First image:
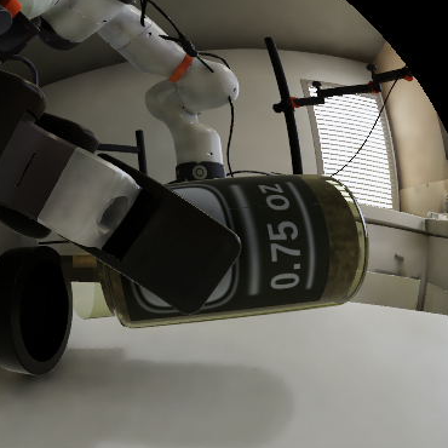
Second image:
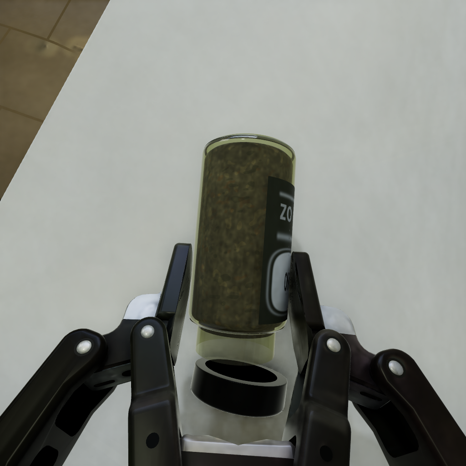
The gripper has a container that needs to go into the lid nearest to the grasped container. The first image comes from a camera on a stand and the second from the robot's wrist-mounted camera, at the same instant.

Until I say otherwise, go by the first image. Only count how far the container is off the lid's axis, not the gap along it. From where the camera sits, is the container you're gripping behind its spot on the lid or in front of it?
Behind
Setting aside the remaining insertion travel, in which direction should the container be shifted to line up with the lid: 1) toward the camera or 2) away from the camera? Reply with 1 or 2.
1
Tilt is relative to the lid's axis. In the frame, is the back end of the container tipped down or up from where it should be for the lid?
up
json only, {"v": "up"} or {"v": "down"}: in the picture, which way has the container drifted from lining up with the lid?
{"v": "up"}
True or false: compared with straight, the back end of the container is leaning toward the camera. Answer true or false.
false
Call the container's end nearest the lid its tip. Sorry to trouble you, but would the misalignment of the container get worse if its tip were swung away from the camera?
No
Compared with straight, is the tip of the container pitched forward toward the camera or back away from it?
The tip is pitched forward toward the camera.
